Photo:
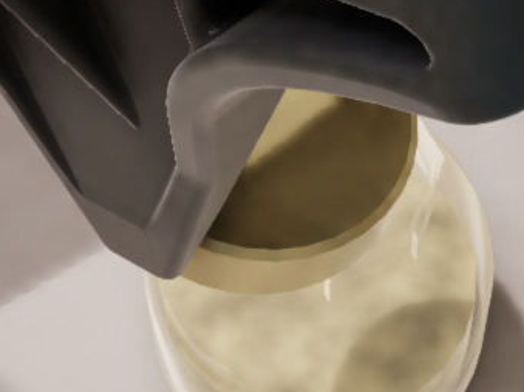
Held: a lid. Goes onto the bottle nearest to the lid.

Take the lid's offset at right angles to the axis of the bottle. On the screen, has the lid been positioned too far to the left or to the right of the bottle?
It has been positioned too far to the left.

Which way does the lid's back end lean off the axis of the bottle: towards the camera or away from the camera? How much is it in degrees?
towards, 2 degrees

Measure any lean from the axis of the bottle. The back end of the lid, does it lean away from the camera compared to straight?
No

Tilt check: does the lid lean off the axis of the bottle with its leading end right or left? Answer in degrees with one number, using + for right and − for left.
-10

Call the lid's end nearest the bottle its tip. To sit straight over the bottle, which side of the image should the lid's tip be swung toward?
Right

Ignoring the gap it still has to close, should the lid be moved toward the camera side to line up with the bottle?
No
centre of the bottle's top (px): (318, 167)
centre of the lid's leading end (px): (249, 151)
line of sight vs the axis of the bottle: 29 degrees
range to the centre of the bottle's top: 23.9 cm
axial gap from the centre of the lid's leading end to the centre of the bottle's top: 12.0 mm
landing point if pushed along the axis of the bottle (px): (251, 199)
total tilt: 10 degrees
